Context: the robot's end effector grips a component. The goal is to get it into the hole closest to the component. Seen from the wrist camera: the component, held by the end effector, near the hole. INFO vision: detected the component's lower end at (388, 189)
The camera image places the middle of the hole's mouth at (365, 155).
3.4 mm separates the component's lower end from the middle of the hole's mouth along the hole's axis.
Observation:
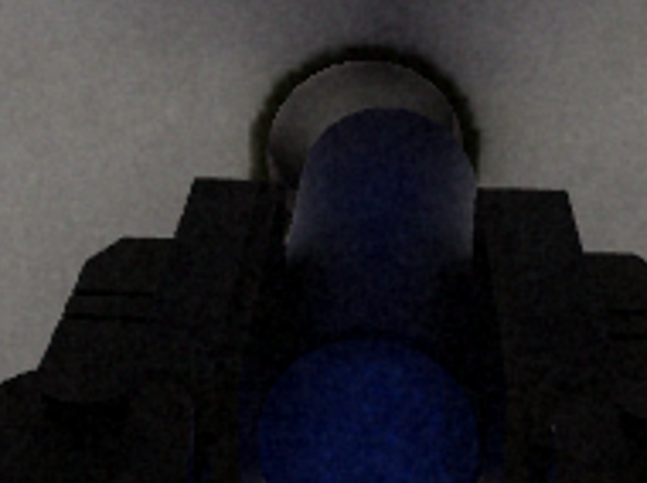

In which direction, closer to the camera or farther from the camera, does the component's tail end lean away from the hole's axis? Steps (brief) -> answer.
Leading end at (388, 189)
30 mm back along its center line: (379, 324)
If it were straight, that would be at (417, 329)
The difference has a component of 11.6 px closer to the camera
At about 12.17 px/mm, that's 11.6 / 12.17 = 1.0 mm
Its tail end leans asin(1.0 / 30) = 2° that way, so its leading end points farther from the camera
So: Closer
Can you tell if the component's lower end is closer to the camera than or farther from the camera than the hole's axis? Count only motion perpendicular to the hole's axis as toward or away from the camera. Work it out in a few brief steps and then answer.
Leading end at (388, 189), hole at (365, 155)
Gap along the axis ≈ 3.4 mm
Pushed straight in, it lands at (386, 175)
Its miss has a component of 24.3 px farther from the camera
Scale that way ≈ 10.33 px/mm
Offset = 24.3 / 10.33 = 2.4 mm
So: Farther
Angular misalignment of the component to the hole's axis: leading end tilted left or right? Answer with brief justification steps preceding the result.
Leading end at (388, 189)
30 mm back along its center line: (379, 324)
If it were straight, that would be at (417, 329)
The difference has a component of 36.5 px left
At about 13.25 px/mm, that's 36.5 / 13.25 = 2.8 mm
Its tail end leans asin(2.8 / 30) = 5° that way, so its leading end points right
So: Right
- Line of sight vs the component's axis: 20°
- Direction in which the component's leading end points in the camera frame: [0.05, -0.25, 0.97]
